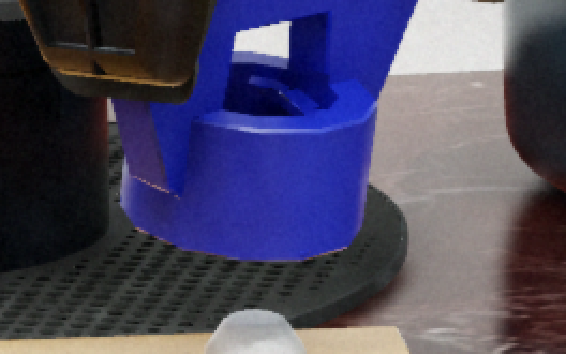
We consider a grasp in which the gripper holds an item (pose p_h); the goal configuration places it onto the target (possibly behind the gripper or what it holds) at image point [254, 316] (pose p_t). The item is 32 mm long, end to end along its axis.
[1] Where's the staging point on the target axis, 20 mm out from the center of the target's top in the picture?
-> [254, 97]
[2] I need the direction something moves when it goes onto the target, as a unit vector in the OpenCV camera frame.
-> [0.02, 0.94, 0.34]
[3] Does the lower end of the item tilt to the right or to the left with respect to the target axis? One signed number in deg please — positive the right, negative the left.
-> -6
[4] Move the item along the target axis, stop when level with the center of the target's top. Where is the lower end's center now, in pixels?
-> [240, 312]
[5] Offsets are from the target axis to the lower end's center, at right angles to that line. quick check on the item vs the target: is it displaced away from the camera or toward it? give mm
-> away from the camera, 1 mm
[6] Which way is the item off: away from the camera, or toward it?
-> away
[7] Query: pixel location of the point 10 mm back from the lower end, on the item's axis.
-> [252, 113]
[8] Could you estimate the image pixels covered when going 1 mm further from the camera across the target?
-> 3.2
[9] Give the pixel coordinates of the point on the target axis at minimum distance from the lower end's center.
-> [254, 223]
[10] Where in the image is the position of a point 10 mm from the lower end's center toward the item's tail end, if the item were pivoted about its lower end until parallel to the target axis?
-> [239, 110]
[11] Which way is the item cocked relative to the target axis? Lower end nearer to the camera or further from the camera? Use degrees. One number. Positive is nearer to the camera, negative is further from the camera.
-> -6
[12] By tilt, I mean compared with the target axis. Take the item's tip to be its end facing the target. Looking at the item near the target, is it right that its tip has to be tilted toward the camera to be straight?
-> Yes
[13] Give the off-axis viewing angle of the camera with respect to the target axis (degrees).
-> 73
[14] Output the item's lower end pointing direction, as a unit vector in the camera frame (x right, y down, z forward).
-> [-0.08, 0.90, 0.43]
